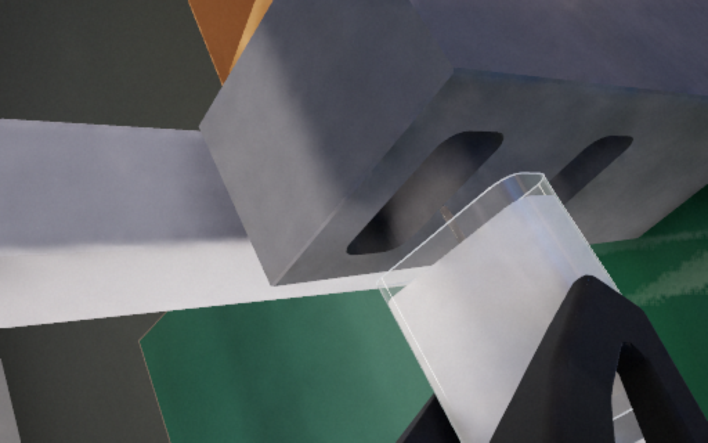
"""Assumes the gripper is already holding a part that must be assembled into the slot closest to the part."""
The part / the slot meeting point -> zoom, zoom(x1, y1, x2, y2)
zoom(270, 0, 670, 400)
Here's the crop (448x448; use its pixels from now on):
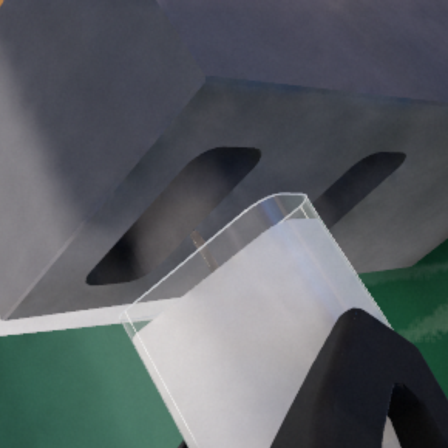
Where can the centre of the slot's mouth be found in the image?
[170, 221]
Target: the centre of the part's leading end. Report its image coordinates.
[193, 232]
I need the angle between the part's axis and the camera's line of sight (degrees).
72.3°
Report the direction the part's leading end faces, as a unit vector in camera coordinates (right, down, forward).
[-0.45, -0.83, 0.34]
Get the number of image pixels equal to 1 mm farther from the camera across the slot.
2.1
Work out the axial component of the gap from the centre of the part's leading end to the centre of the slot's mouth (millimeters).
5.0 mm
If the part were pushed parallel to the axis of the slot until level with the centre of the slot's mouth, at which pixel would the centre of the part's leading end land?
[181, 211]
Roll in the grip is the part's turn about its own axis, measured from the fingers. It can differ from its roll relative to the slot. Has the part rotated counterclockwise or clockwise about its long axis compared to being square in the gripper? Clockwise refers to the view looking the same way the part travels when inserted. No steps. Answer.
clockwise
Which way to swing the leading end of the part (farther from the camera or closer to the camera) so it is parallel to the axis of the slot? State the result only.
farther
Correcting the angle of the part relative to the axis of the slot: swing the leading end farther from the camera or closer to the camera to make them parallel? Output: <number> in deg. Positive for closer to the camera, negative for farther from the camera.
-4.4
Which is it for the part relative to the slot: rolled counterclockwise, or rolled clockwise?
clockwise
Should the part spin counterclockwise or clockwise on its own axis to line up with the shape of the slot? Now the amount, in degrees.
counterclockwise, 6.7°
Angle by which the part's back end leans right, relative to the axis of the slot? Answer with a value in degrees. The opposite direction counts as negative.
0.3
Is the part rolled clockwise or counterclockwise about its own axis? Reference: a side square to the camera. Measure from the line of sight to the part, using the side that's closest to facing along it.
counterclockwise
